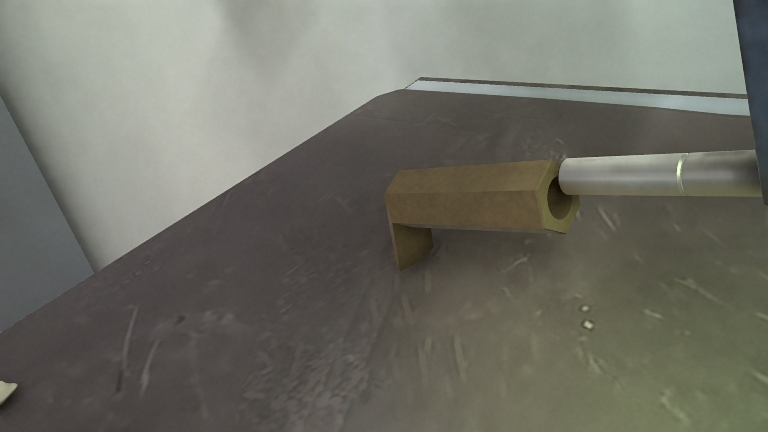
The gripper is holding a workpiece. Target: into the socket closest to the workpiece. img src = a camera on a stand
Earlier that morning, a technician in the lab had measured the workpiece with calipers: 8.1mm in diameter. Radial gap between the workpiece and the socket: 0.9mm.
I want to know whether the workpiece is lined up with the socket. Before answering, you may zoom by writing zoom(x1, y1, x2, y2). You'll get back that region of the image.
zoom(510, 110, 700, 300)
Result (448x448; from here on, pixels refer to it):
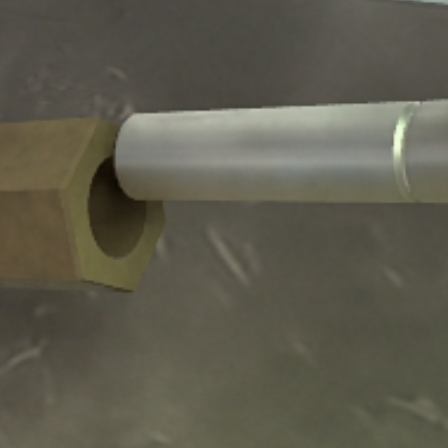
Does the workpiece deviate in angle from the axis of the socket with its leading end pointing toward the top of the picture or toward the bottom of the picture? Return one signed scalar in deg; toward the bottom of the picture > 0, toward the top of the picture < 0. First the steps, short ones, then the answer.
Leading end at (131, 156)
20 mm back along its center line: (350, 152)
If it were straight, that would be at (350, 147)
The difference has a component of 5.5 px toward the bottom of the picture
At about 12.2 px/mm, that's 5.5 / 12.2 = 0.5 mm
Its tail end leans asin(0.5 / 20) = 1° that way, so its leading end points toward the top of the picture
Answer: -1
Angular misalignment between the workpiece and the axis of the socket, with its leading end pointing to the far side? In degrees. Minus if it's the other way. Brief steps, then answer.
Leading end at (131, 156)
20 mm back along its center line: (350, 152)
If it were straight, that would be at (350, 147)
The difference has a component of 0.4 px to the far side
At about 5.37 px/mm, that's 0.4 / 5.37 = 0.1 mm
Its tail end leans asin(0.1 / 20) = 0° that way
Answer: 0
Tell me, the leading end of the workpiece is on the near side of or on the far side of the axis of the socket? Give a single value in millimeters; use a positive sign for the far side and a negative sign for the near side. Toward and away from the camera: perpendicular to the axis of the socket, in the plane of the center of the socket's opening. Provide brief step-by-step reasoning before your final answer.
Leading end at (131, 156), socket at (118, 206)
Gap along the axis ≈ 1.6 mm
Pushed straight in, it lands at (116, 157)
Its miss has a component of 0.9 px to the near side
Scale that way ≈ 5.87 px/mm
Offset = 0.9 / 5.87 = 0.2 mm
Answer: -0.2
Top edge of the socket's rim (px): (117, 153)
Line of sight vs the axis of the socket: 58 deg
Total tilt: 1 deg
